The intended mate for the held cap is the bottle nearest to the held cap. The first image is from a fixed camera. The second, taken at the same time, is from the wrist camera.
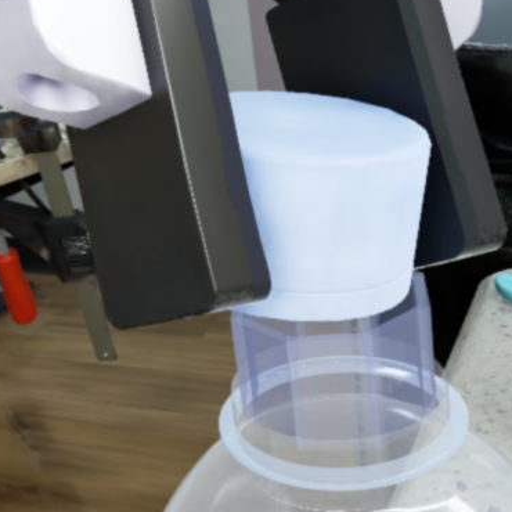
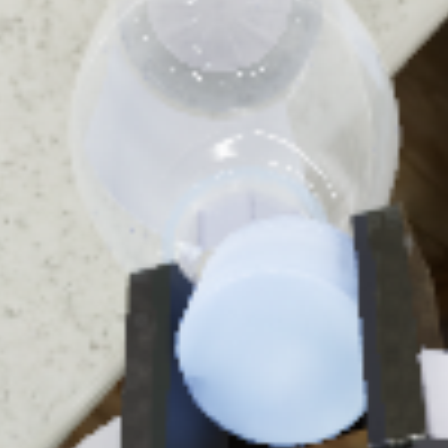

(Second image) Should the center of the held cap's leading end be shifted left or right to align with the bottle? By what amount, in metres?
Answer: left, 0.0062 m

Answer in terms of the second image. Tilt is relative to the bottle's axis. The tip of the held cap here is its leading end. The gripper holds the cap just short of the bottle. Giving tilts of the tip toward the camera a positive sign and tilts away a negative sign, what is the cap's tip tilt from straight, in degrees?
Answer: -4°

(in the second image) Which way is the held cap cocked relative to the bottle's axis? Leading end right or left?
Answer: right

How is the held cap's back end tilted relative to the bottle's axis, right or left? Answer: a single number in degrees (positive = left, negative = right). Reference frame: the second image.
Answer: 12
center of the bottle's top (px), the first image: [327, 295]
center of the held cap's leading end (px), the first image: [278, 268]
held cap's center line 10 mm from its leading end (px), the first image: [287, 190]
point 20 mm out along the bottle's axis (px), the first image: [312, 143]
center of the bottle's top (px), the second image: [252, 292]
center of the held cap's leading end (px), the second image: [292, 304]
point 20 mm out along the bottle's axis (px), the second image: [259, 358]
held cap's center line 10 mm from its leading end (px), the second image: [284, 334]
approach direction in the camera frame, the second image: [-0.05, -0.45, 0.89]
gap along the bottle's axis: 0.0057 m
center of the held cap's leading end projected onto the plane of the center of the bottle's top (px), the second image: [289, 287]
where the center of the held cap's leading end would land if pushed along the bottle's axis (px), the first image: [282, 310]
